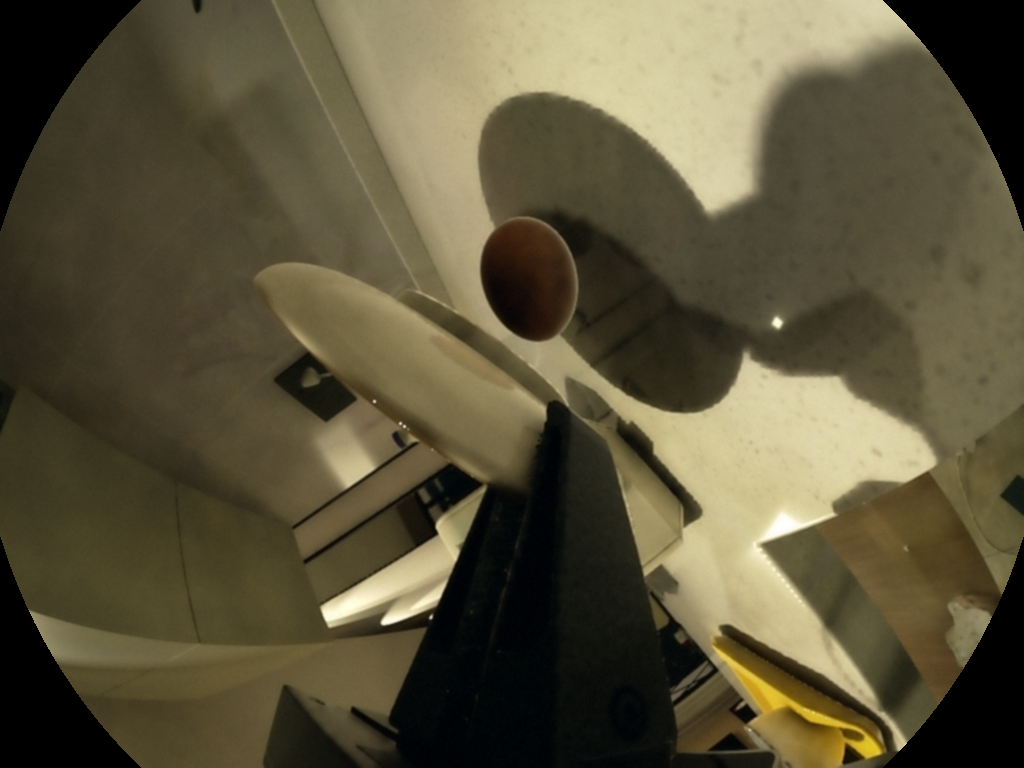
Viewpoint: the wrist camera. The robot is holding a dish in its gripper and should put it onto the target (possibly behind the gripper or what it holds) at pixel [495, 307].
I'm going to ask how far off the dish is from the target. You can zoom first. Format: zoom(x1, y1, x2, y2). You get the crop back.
zoom(330, 240, 630, 540)
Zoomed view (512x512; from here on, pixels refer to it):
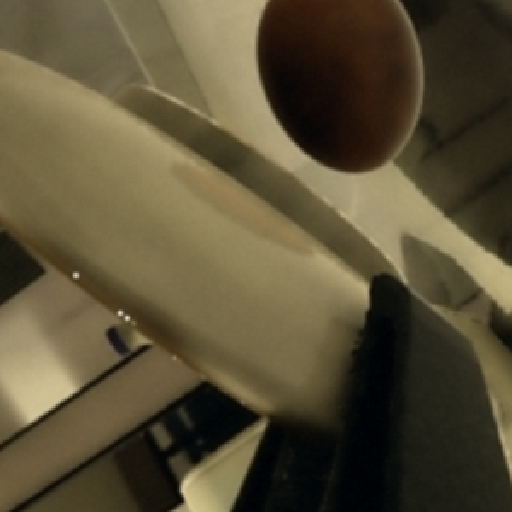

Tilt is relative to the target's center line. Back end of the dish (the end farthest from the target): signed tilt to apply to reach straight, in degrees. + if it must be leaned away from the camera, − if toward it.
2°

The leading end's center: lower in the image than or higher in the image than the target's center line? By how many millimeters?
14.8 mm lower

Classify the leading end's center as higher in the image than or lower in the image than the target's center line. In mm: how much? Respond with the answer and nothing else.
14.8 mm lower

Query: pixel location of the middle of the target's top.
x=281, y=114

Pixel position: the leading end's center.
x=266, y=194

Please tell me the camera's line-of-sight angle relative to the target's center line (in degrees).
77

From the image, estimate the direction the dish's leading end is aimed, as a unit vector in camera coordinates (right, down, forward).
[0.58, -0.81, 0.12]

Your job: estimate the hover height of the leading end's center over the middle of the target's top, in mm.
14.8

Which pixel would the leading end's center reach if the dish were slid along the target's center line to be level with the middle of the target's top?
x=314, y=162

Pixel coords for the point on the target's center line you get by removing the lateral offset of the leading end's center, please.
x=233, y=145
